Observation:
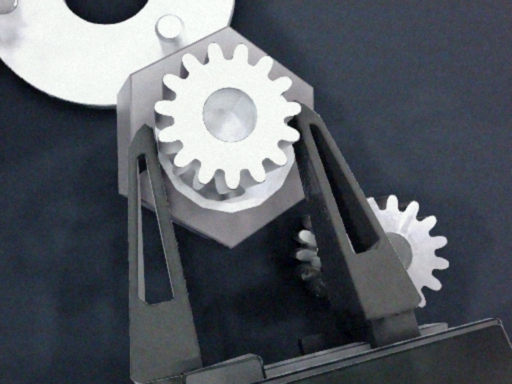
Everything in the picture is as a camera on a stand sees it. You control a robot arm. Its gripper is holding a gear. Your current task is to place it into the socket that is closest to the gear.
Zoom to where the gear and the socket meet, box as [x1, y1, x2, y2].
[70, 0, 340, 270]
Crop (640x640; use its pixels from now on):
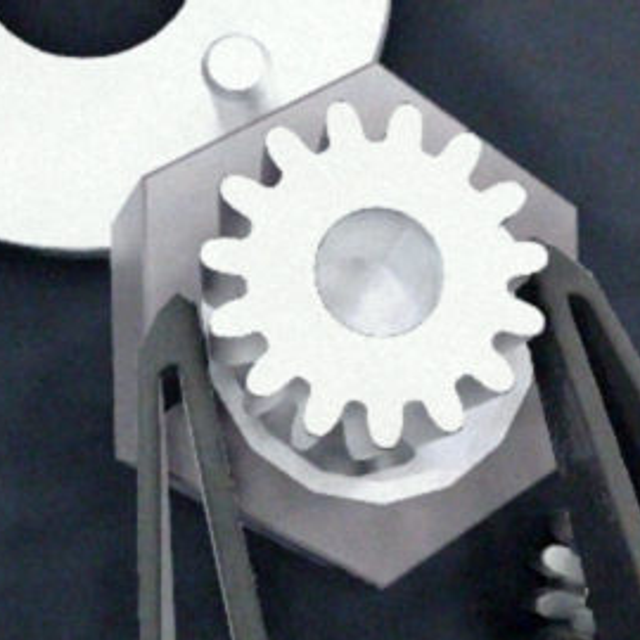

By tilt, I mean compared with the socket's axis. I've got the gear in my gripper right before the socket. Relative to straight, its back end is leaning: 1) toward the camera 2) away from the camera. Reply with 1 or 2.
1

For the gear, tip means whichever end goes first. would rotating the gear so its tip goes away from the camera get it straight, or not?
no

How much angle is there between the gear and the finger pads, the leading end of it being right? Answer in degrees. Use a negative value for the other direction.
0

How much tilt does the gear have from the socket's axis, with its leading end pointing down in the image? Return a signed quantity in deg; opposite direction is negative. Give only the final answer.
8

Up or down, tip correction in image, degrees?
Up 8°

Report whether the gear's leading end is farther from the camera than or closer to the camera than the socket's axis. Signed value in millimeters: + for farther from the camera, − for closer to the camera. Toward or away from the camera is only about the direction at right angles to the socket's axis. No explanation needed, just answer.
-6

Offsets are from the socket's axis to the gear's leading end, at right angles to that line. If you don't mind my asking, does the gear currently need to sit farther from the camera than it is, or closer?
farther
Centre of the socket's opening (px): (380, 326)
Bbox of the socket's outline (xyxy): [224, 169, 517, 480]
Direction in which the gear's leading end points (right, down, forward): [-0.19, 0.05, 0.98]
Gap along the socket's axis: 7 mm
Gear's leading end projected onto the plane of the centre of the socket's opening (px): (340, 316)
